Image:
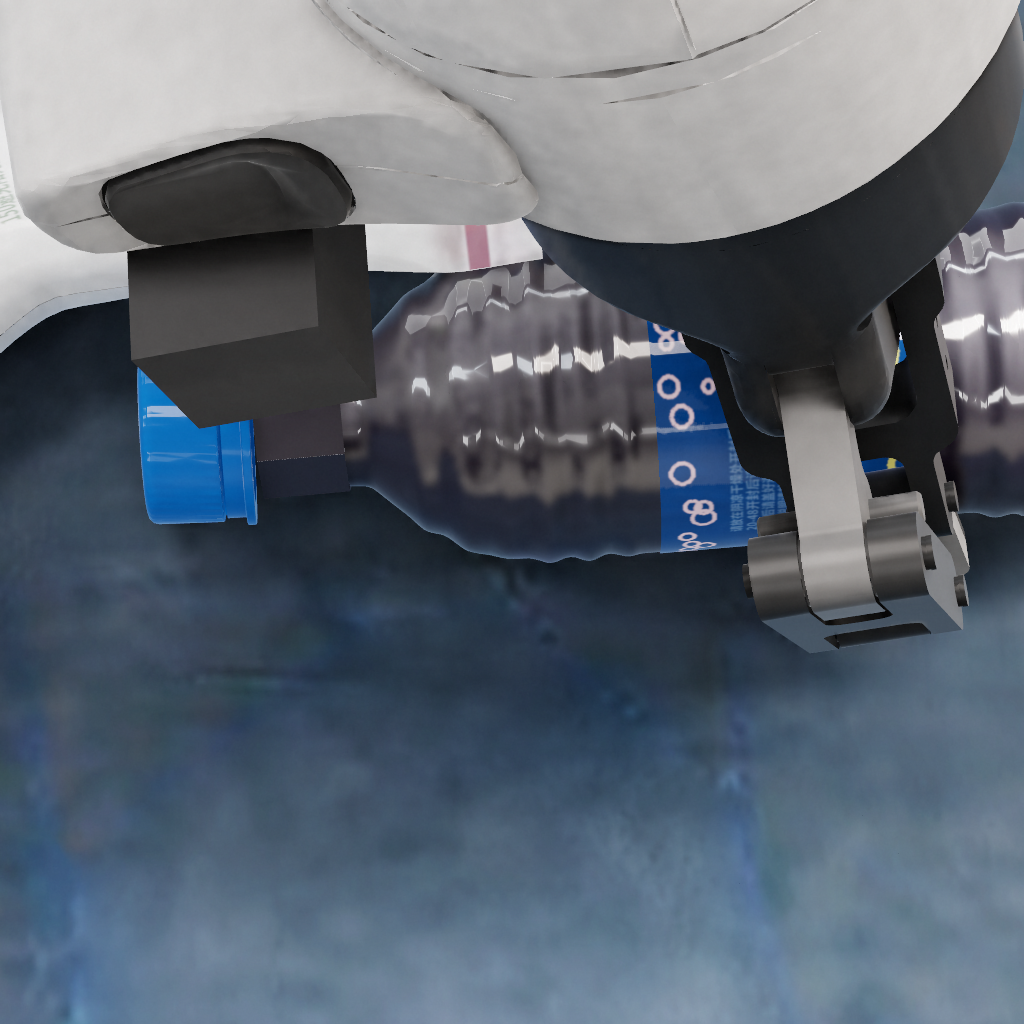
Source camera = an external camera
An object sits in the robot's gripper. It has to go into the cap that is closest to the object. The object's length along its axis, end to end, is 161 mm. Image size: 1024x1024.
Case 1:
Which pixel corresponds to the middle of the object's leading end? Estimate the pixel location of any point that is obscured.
(258, 425)

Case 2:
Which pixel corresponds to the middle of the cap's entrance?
(251, 430)

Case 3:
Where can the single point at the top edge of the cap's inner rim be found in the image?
(247, 357)

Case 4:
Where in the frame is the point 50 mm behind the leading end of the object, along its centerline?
(548, 400)

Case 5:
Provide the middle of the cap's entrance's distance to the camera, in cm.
53.9 cm

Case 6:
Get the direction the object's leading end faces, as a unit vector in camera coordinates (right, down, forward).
[-1.00, 0.09, 0.00]

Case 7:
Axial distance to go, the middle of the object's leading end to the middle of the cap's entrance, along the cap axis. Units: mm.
1.4 mm

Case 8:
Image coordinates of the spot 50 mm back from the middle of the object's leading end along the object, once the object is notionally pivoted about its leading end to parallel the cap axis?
(548, 408)

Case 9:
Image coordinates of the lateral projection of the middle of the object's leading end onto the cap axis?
(259, 429)

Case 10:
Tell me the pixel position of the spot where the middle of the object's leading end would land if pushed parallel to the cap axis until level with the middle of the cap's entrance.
(250, 425)

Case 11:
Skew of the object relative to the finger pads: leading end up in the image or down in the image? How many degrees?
0°

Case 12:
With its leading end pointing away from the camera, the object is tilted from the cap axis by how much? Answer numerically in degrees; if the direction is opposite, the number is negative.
3

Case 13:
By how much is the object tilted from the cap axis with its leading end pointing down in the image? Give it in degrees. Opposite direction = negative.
2

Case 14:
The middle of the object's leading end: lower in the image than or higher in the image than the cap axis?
Higher

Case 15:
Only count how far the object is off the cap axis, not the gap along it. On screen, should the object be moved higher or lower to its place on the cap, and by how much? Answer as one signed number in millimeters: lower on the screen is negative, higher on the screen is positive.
-0.8 mm

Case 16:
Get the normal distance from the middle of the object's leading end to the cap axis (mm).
2.3 mm
